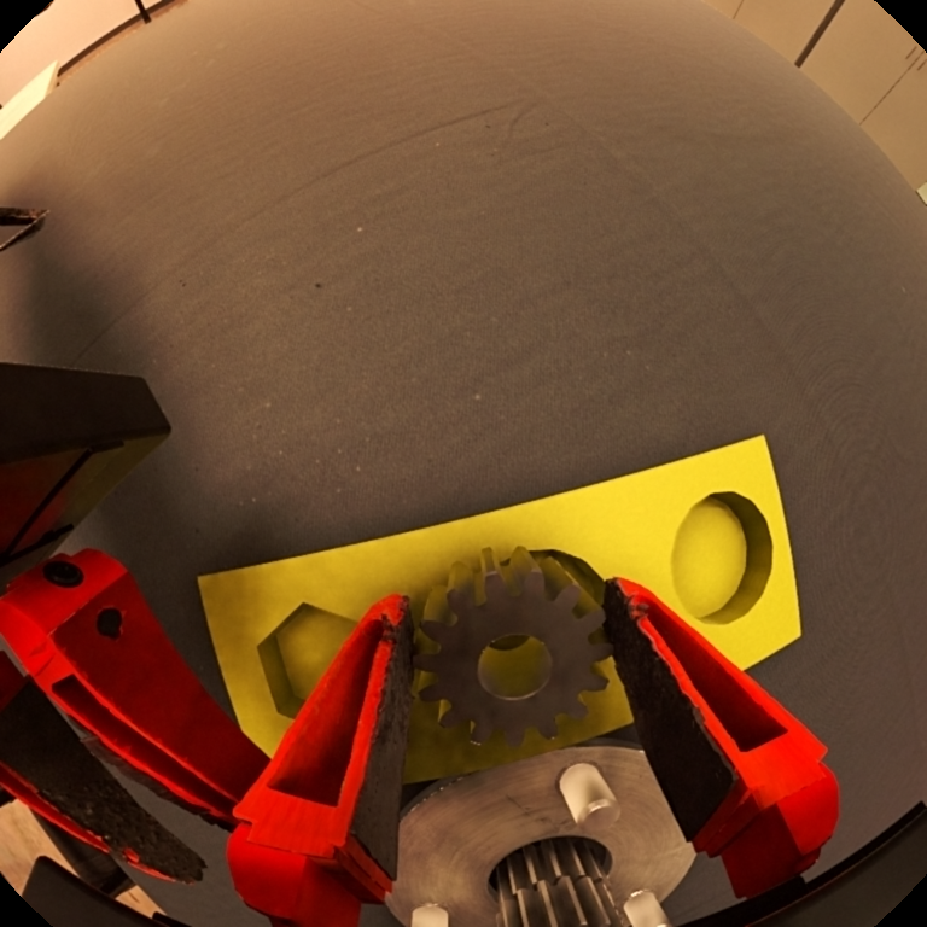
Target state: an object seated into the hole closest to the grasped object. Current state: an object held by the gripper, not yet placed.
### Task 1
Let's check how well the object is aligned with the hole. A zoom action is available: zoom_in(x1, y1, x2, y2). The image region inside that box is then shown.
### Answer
zoom_in(280, 360, 700, 780)
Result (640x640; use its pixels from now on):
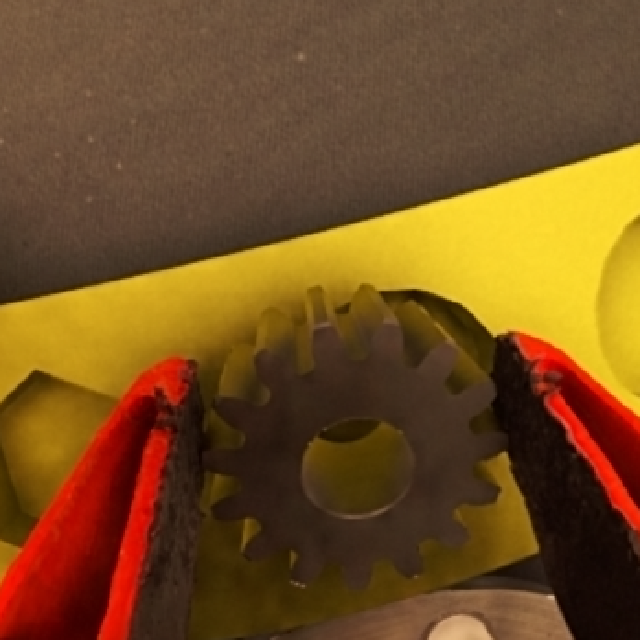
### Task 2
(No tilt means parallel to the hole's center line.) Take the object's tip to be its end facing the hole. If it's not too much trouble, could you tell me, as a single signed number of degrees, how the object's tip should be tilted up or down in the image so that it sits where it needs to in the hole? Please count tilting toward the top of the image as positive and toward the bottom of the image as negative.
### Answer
-8°
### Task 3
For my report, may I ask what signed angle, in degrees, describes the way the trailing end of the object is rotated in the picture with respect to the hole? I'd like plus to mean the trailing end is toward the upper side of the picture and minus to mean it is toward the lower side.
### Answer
-8°
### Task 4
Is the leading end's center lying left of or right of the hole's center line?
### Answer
Left
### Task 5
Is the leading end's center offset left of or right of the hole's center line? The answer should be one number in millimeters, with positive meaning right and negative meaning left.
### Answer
-11.1
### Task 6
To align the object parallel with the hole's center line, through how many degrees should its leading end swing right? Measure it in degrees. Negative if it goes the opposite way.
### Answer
-2
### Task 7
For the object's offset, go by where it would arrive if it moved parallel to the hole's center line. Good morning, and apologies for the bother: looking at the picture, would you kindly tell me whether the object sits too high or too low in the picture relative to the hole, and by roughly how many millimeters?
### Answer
Too high, by 2.3 mm
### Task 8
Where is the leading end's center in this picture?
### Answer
(343, 402)
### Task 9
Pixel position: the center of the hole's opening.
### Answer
(399, 405)
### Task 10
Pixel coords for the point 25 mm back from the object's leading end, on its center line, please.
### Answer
(358, 468)
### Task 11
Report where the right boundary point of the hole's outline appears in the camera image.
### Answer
(510, 396)
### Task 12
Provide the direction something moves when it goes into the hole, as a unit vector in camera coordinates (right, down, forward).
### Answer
[-0.03, 0.16, 0.99]
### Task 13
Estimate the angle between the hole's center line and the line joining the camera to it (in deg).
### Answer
18 degrees
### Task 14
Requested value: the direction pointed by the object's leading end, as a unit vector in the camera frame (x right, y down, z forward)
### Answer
[0.01, 0.01, 1.00]
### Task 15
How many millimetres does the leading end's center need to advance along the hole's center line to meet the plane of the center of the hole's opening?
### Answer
6.1 mm
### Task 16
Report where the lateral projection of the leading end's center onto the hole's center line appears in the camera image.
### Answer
(406, 412)
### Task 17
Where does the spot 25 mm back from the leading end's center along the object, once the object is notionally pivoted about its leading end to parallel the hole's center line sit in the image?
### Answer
(366, 442)
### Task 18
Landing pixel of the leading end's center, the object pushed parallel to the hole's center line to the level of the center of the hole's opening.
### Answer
(338, 395)
